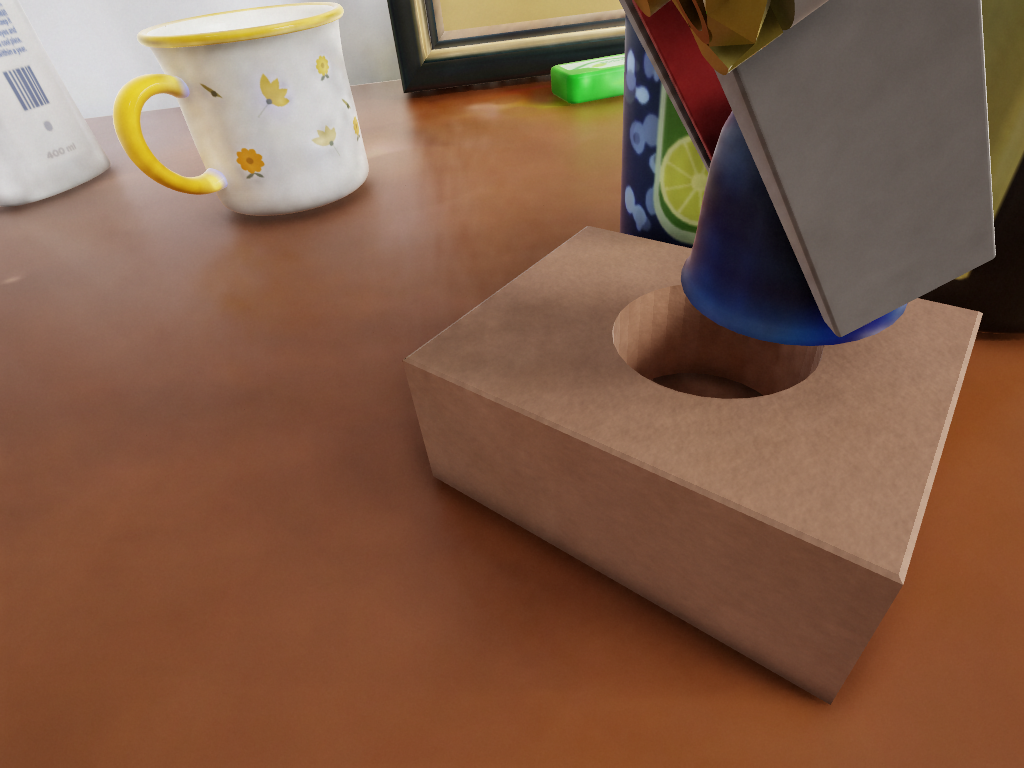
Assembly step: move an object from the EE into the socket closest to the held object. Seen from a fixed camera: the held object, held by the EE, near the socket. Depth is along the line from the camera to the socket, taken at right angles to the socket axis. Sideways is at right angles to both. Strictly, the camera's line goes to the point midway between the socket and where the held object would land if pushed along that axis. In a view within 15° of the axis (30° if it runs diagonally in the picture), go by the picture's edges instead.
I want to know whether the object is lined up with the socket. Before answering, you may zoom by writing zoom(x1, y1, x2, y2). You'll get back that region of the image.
zoom(414, 70, 1024, 680)
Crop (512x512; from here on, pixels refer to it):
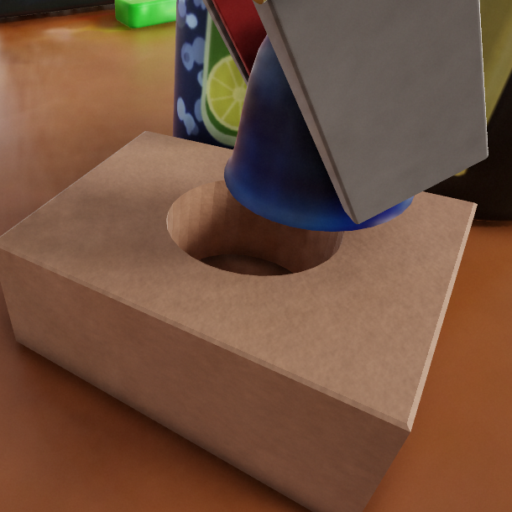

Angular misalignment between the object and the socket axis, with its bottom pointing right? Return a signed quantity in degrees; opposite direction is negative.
0.0

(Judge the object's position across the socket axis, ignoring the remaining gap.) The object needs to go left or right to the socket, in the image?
Left

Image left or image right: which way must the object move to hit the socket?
Image left

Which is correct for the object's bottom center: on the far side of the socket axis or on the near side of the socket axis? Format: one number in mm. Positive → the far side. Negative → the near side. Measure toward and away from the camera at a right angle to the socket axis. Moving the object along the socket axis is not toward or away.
-3.0

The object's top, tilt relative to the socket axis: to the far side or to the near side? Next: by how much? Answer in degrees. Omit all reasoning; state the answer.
4.5° to the near side

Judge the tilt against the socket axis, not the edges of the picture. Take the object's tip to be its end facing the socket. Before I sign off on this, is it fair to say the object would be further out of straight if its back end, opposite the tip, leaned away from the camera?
No
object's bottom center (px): (314, 175)
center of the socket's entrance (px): (251, 221)
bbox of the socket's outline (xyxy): [166, 179, 343, 275]
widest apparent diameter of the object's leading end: 192 px
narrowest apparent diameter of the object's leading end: 98 px
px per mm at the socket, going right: 3.8
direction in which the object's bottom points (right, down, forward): [0.12, 0.72, 0.68]

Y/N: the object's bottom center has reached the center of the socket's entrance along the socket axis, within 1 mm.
no
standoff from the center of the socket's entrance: 17.6 mm
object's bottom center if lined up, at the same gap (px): (259, 163)
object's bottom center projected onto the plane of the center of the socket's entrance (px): (300, 234)
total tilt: 4.5°
